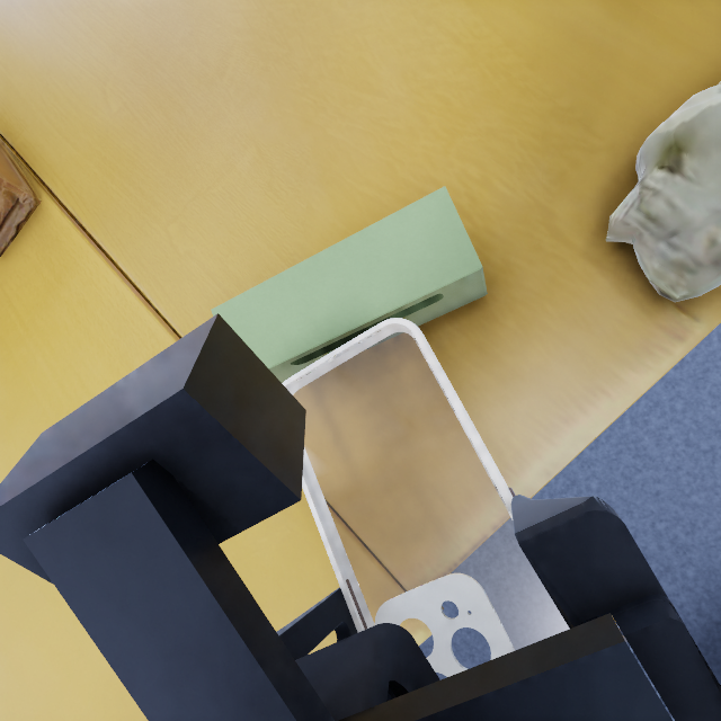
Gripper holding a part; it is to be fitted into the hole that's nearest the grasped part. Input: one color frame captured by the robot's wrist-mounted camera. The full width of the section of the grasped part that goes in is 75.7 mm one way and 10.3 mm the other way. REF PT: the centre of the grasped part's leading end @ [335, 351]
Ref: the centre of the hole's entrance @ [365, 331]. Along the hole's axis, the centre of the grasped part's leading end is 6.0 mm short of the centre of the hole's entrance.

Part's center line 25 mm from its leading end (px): [358, 400]
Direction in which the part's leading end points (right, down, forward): [-0.41, -0.84, 0.36]
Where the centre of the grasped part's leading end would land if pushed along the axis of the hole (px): [331, 339]
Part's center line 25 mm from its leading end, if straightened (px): [355, 403]

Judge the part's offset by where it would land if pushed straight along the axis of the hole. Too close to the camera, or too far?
Too close.

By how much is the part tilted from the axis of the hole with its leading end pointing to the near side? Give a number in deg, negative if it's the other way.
-11

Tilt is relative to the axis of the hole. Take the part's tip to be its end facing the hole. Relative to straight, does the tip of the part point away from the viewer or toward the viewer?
away

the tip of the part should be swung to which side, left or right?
right

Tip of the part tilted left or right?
Left
